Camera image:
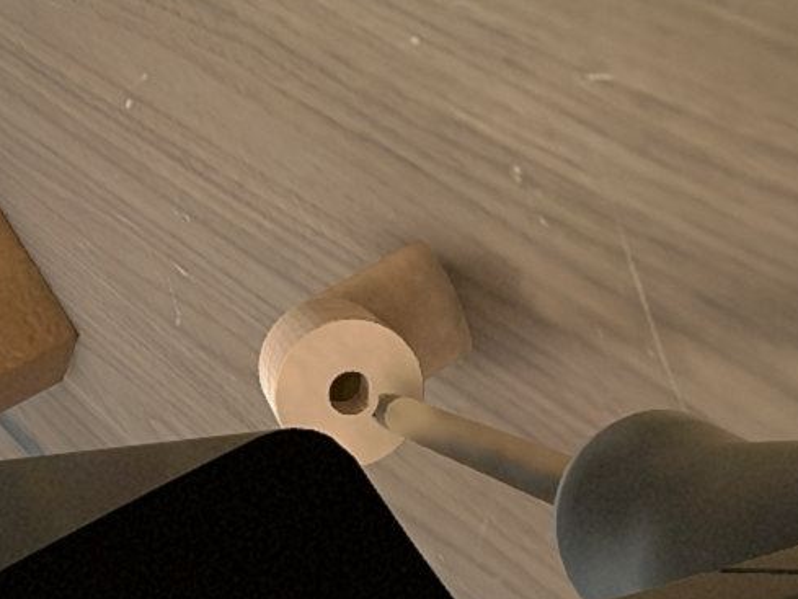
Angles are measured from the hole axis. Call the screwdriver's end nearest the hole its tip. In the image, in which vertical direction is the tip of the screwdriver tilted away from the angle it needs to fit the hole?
Down
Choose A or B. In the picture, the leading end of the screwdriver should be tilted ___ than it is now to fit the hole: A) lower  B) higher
B
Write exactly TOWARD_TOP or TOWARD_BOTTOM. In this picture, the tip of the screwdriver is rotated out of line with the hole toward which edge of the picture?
TOWARD_BOTTOM
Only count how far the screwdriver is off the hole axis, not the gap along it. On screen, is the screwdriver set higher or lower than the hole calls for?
lower
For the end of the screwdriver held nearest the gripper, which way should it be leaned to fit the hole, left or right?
left
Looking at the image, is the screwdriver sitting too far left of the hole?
No
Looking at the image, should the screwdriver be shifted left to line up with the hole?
Yes
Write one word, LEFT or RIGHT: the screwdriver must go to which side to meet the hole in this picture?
LEFT
